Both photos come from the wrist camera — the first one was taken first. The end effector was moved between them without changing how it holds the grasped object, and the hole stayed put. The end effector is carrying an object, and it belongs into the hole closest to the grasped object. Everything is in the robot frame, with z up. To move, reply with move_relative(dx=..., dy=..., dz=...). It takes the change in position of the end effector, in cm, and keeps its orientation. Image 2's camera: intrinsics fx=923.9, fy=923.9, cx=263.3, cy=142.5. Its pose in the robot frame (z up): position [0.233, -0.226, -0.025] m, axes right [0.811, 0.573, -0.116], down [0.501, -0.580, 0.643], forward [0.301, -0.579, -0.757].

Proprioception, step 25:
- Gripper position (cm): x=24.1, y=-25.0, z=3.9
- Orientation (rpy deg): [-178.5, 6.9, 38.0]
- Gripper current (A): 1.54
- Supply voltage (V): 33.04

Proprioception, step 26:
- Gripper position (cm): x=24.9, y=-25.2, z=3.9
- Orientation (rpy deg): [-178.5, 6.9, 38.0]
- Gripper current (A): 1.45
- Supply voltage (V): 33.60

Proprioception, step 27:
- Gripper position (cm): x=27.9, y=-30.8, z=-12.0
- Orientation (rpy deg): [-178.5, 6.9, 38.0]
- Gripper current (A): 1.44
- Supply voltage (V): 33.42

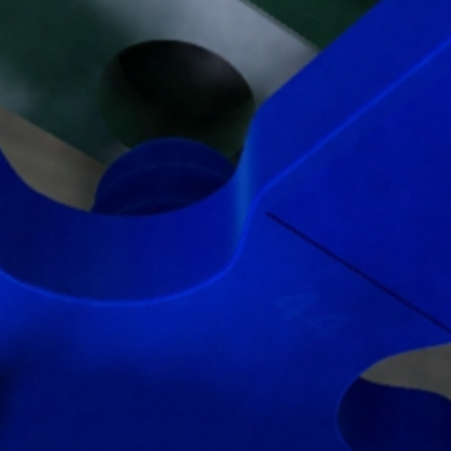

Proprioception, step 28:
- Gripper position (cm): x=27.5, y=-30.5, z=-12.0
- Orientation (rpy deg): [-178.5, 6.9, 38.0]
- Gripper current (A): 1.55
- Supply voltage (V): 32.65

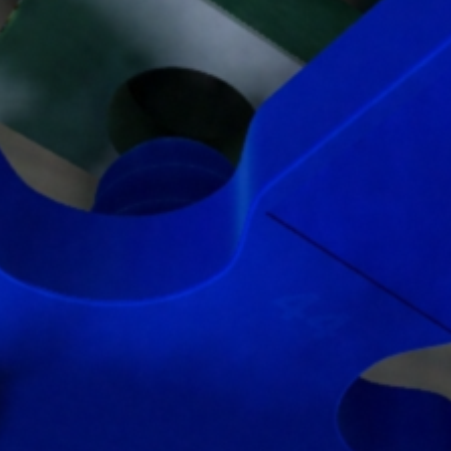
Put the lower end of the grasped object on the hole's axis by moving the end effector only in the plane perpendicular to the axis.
move_relative(dx=-0.3, dy=0.5, dz=0.0)
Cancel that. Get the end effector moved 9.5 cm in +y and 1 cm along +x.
move_relative(dx=1.0, dy=9.5, dz=0.0)
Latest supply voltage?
32.65 V
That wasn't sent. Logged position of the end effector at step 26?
x=24.9, y=-25.2, z=3.9
